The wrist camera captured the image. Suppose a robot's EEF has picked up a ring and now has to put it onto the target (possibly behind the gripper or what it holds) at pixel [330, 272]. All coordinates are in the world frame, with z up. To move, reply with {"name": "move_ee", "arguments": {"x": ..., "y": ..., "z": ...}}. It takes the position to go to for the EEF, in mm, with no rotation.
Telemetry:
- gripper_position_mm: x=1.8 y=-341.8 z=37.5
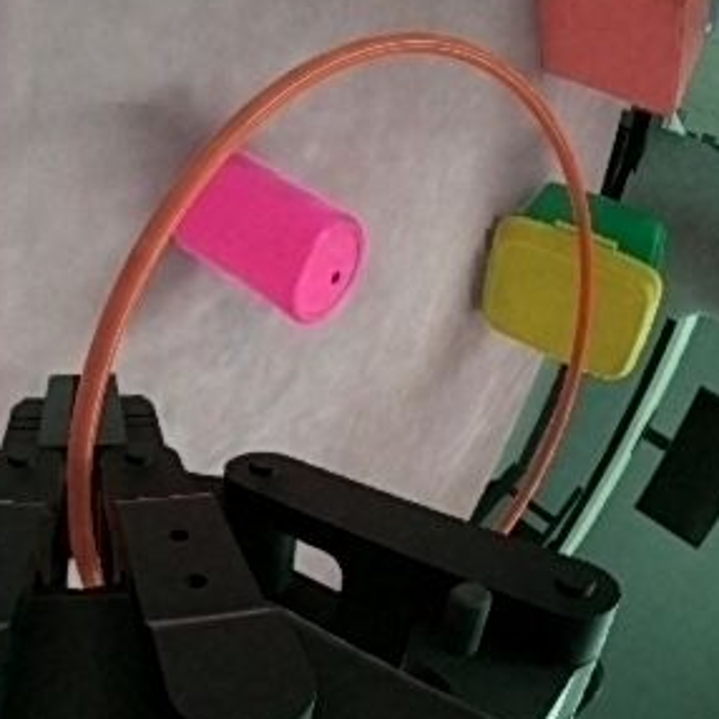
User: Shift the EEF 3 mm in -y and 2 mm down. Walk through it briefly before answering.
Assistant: Now at x=1.8 y=-341.8 z=37.5
Move by x=0.0 y=-3.0 z=-2.0
x: 1.8 + 0.0 = 1.8
y: -341.8 - 3.0 = -344.8
z: 37.5 - 2.0 = 35.5
Final answer: {"name": "move_ee", "arguments": {"x": 1.8, "y": -344.8, "z": 35.5}}
